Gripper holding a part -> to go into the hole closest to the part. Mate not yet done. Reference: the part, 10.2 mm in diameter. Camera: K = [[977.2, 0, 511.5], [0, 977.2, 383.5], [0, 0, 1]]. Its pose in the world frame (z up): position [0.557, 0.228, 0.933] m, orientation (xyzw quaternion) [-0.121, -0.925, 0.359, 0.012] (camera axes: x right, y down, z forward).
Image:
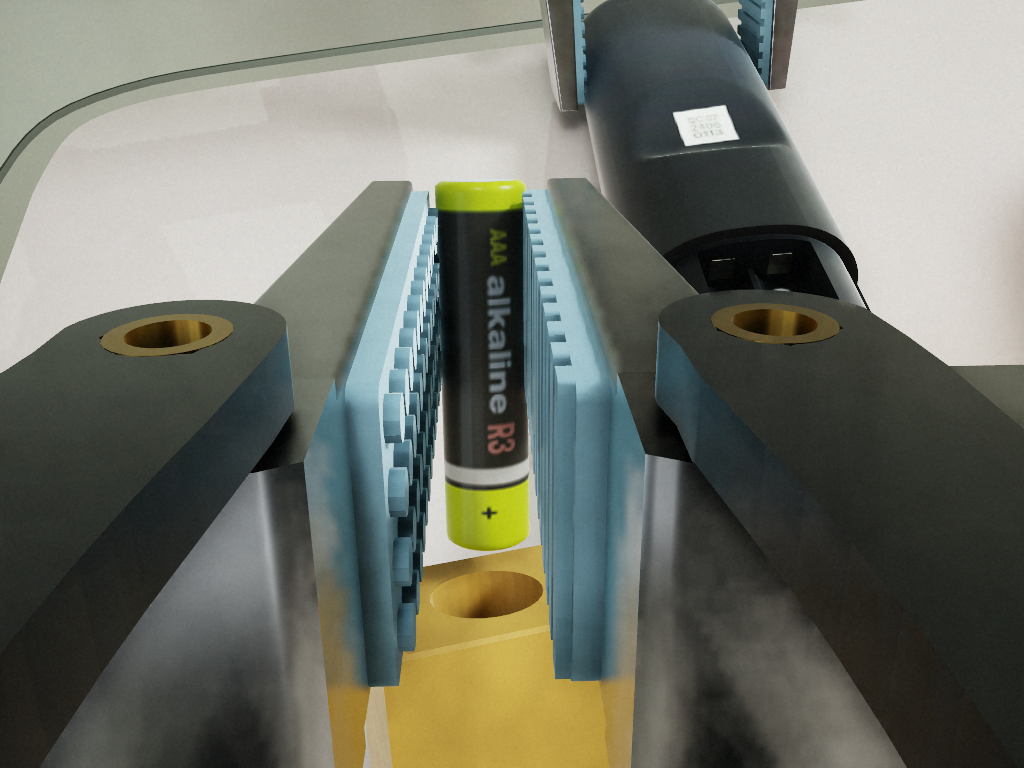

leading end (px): (488, 544)
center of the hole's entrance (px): (486, 593)
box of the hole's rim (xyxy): [429, 570, 543, 618]
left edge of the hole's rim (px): (429, 598)
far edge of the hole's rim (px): (484, 571)
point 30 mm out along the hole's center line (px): (465, 340)
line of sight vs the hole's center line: 66 degrees
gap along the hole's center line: 3.1 mm
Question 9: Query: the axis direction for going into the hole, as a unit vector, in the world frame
[0.12, 0.58, -0.81]
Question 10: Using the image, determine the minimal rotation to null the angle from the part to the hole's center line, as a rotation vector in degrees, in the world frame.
[3, 2, 2]
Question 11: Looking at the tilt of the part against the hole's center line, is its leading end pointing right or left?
left
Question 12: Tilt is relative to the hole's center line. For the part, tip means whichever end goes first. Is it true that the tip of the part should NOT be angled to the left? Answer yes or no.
yes
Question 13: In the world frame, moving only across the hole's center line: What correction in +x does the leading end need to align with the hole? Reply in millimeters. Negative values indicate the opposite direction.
1.4
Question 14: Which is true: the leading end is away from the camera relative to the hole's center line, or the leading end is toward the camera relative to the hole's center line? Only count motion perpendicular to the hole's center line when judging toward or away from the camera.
away
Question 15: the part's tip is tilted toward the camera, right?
no
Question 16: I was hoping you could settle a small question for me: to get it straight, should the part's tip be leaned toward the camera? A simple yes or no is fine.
Yes
